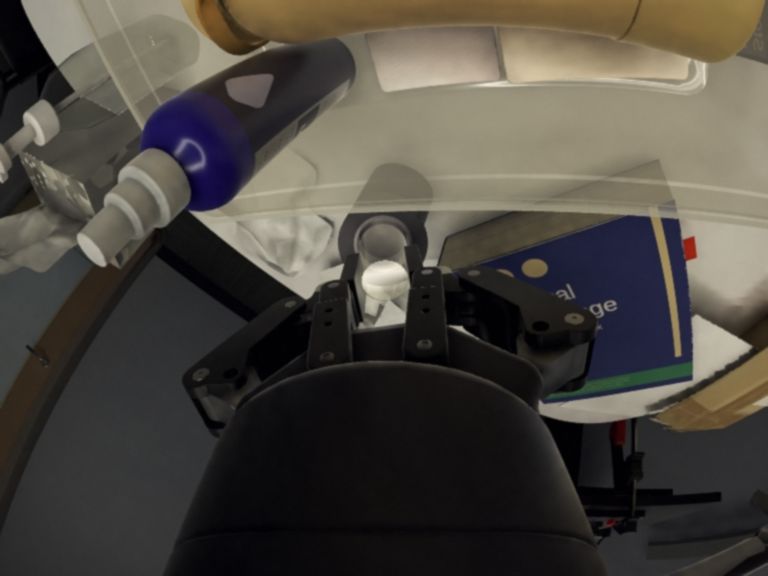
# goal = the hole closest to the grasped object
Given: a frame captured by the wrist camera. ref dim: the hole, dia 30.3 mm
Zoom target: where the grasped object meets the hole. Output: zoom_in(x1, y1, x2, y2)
zoom_in(320, 190, 420, 290)
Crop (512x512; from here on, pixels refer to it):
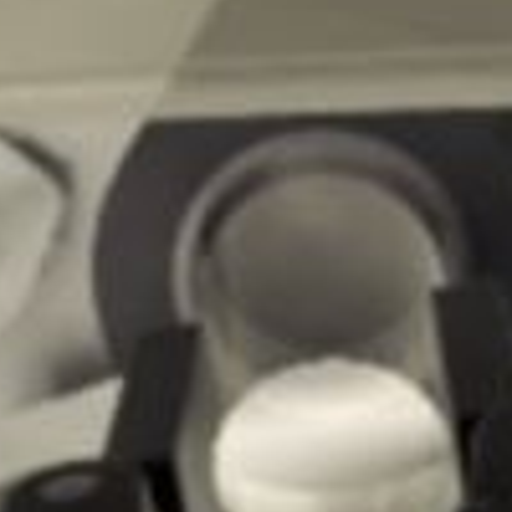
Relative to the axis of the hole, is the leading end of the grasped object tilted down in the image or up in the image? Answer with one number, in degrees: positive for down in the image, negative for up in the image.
-11
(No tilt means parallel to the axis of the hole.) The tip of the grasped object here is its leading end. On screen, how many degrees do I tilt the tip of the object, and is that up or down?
11°, down
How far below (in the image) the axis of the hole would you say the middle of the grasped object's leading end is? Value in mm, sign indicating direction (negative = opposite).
-0.3
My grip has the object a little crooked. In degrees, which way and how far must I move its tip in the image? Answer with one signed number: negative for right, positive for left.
-2°
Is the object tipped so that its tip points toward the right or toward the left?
Its tip points toward the left.
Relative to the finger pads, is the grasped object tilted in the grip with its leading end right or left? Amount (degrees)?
Left, 1 degree
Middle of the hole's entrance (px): (322, 277)
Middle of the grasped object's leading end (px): (322, 285)
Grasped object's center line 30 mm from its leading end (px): (330, 418)
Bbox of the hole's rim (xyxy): [188, 146, 455, 404]
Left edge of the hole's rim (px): (187, 278)
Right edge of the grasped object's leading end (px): (441, 283)
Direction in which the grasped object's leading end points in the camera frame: [-0.03, -0.53, 0.85]
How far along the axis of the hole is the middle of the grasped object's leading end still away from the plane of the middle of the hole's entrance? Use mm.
Hard to tell when looking along the axis: probably 0 to 15 mm. A look from the side would settle it.
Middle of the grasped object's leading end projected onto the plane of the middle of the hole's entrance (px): (322, 275)
